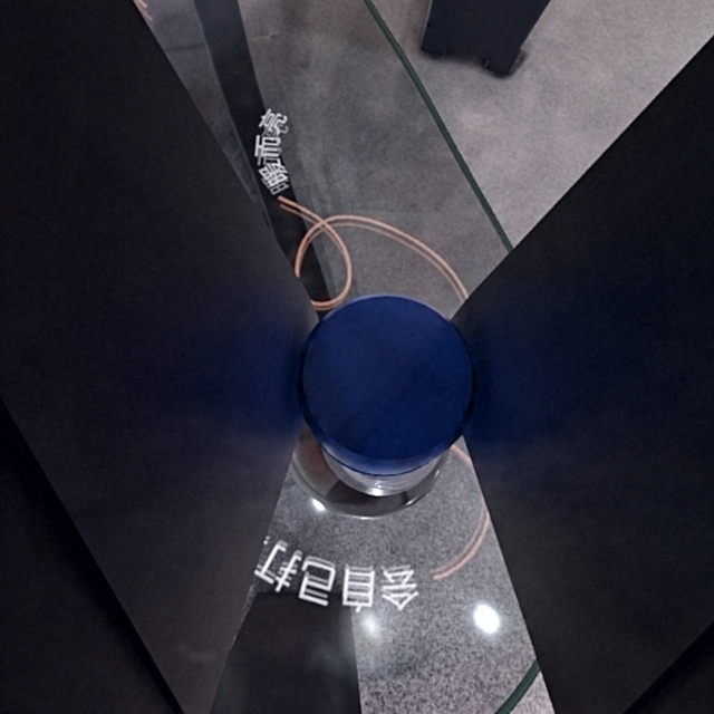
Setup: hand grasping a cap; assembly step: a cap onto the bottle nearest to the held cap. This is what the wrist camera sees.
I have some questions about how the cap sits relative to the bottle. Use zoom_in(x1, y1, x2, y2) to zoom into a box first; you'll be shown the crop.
zoom_in(190, 270, 520, 600)
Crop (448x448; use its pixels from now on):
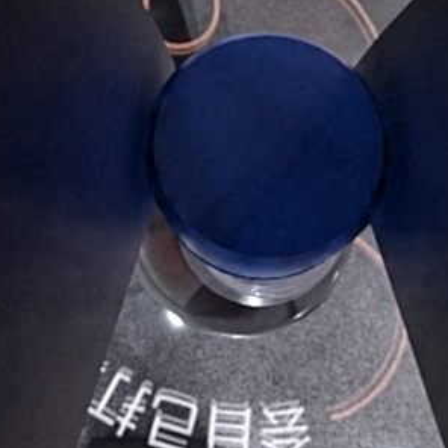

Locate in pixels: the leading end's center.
(260, 173)

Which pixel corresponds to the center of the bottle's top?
(273, 216)

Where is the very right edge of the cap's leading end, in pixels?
(363, 172)

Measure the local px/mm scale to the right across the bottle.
6.0

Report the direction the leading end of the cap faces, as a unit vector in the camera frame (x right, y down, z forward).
[0.01, 0.31, 0.95]

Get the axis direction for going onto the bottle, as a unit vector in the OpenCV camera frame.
[-0.06, 0.18, 0.98]

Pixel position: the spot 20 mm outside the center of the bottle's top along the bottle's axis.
(295, 214)

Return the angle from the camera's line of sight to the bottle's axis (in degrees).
8

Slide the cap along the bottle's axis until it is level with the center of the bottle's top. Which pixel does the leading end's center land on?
(254, 178)

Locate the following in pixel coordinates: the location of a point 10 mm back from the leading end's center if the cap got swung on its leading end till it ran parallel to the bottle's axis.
(269, 167)

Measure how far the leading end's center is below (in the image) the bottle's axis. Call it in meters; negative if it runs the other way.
-0.0062

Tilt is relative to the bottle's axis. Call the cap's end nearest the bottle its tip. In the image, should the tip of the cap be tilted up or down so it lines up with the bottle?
up

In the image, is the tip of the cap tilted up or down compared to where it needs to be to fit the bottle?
down

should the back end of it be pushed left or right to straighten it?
right

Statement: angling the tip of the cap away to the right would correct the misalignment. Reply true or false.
false
